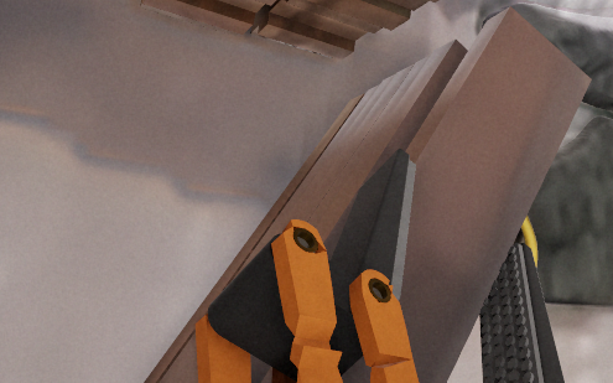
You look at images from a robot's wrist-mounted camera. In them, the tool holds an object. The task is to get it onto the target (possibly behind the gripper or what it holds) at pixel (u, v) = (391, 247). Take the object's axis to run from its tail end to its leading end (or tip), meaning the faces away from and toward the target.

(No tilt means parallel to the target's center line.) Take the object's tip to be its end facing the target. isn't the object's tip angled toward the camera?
no

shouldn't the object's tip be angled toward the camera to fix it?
yes

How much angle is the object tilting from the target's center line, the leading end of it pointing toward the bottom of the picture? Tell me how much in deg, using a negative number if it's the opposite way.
-1

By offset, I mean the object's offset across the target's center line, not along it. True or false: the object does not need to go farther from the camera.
True

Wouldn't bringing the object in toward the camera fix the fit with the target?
Yes

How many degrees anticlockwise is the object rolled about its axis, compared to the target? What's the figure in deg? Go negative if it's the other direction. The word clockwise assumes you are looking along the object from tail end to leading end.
1

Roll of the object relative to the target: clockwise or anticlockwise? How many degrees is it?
Anticlockwise, 1°

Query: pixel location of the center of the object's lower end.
x=423, y=240

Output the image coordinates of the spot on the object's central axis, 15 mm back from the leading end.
x=443, y=239

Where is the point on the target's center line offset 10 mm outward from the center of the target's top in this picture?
x=405, y=246

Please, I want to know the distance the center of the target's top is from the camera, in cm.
23.0 cm

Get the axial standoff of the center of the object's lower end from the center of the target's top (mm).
14.4 mm

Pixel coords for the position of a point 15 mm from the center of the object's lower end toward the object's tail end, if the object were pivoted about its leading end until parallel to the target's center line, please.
x=447, y=238

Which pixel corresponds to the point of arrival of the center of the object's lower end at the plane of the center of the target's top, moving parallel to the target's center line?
x=402, y=241
